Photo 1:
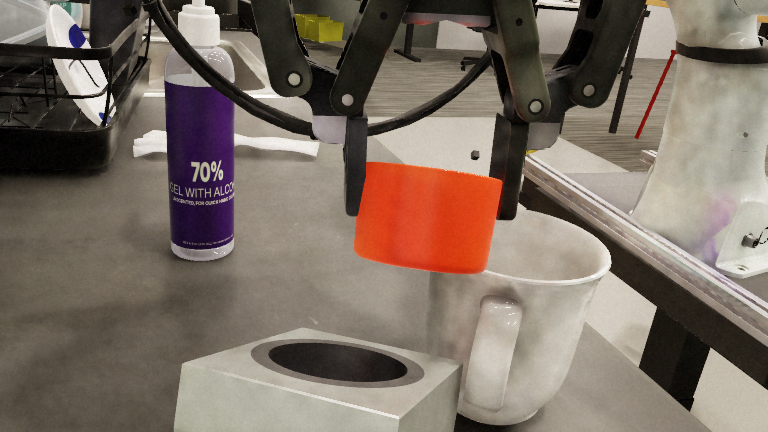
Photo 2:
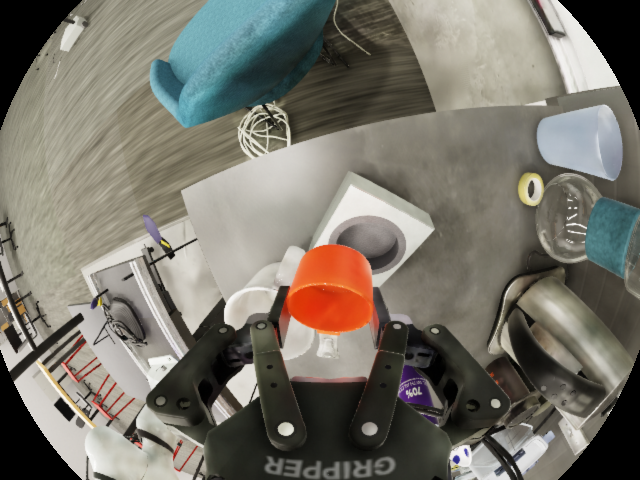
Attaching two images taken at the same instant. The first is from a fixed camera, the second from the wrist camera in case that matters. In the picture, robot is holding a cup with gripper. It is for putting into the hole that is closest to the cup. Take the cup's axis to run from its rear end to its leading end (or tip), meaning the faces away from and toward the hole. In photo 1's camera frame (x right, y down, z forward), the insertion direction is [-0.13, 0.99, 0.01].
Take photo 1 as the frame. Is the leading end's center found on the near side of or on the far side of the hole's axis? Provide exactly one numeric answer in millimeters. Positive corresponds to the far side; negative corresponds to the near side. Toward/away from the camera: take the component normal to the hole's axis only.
-13.4
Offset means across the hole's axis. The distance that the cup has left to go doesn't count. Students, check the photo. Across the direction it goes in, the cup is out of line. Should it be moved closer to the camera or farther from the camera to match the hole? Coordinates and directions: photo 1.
Farther
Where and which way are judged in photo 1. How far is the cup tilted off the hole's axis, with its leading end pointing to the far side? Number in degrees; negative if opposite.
0
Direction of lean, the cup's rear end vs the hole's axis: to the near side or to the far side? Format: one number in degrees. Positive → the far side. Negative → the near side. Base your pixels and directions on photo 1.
0
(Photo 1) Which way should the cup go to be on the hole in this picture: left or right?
left
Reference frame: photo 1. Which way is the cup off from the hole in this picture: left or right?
right
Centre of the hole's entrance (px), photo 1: [338, 360]
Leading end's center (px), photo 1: [418, 264]
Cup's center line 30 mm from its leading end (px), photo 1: [429, 185]
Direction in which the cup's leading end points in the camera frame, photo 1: [-0.14, 0.99, 0.02]
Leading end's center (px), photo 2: [335, 270]
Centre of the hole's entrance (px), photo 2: [367, 248]
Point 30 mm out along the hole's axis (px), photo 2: [367, 273]
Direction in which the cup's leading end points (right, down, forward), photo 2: [0.15, -0.63, 0.76]
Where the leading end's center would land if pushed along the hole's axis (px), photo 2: [340, 232]
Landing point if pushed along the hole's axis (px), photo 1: [403, 378]
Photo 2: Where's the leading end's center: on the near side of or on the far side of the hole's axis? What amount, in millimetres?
Near side, 16.8 mm
